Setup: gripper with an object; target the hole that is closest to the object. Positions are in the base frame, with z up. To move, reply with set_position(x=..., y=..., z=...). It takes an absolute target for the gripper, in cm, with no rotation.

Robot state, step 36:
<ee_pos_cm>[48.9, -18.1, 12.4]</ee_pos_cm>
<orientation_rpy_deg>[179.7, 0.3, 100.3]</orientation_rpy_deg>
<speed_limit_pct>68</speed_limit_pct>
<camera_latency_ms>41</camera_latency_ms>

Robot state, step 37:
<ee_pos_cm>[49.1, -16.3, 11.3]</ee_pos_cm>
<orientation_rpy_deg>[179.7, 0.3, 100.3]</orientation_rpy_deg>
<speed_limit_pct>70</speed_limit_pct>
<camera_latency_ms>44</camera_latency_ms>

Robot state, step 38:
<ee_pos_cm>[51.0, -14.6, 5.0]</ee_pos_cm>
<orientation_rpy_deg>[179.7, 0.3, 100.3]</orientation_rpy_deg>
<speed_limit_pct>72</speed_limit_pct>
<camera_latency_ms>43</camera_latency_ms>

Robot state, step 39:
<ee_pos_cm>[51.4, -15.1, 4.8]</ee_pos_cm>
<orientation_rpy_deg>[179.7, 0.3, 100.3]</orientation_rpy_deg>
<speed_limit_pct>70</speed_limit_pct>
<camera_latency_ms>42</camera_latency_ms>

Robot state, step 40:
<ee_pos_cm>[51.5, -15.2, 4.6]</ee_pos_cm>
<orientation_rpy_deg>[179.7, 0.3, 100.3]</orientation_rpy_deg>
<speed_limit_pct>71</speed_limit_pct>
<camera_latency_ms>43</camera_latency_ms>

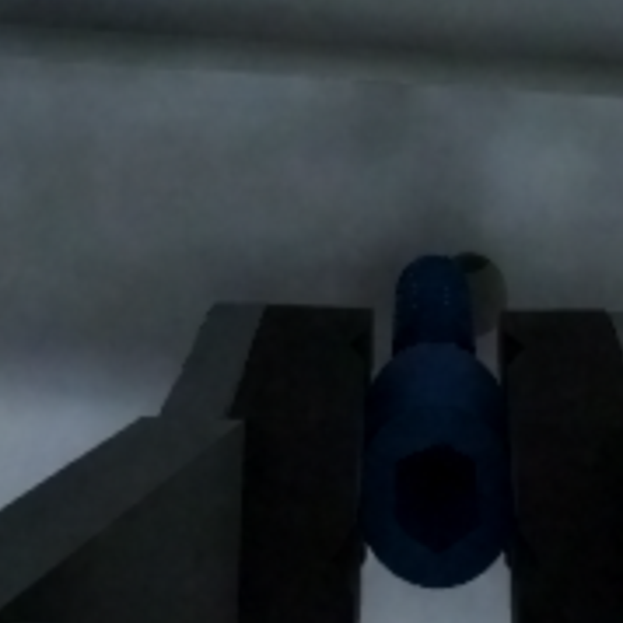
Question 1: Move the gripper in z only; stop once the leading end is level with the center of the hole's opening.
set_position(x=51.5, y=-15.2, z=4.0)
